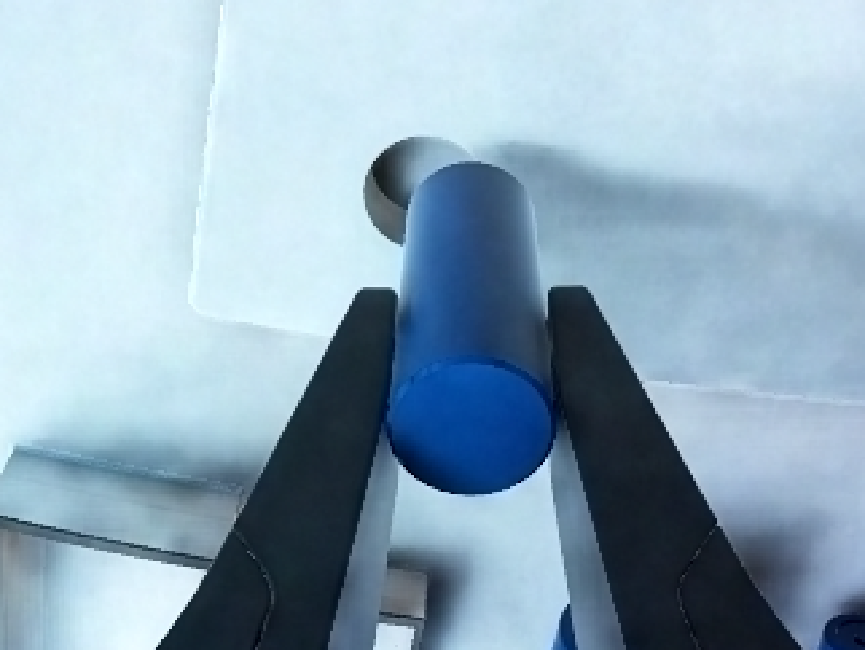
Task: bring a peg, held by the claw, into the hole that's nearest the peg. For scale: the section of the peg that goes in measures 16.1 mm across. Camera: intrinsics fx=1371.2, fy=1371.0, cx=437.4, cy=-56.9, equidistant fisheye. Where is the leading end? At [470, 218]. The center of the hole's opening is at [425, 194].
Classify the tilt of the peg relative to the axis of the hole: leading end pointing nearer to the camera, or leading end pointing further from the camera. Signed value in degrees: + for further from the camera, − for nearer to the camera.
-2

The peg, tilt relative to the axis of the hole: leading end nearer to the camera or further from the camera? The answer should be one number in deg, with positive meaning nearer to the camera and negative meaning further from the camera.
2

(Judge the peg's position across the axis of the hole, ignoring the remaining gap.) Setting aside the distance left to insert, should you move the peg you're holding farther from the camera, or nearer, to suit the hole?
Farther

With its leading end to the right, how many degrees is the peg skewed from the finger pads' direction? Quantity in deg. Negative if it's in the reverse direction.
0

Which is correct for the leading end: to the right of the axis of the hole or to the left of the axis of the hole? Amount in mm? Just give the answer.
6.0 mm right

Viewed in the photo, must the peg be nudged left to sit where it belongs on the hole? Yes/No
Yes
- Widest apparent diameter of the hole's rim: 123 px
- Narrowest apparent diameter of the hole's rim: 113 px
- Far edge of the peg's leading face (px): [469, 275]
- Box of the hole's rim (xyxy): [364, 136, 487, 250]
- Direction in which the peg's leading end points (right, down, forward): [0.02, -0.22, 0.98]
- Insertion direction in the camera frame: [0.01, -0.18, 0.98]
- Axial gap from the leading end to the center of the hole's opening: 13.8 mm
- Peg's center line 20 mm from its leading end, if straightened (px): [472, 284]
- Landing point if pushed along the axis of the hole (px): [469, 180]
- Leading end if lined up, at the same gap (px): [423, 233]
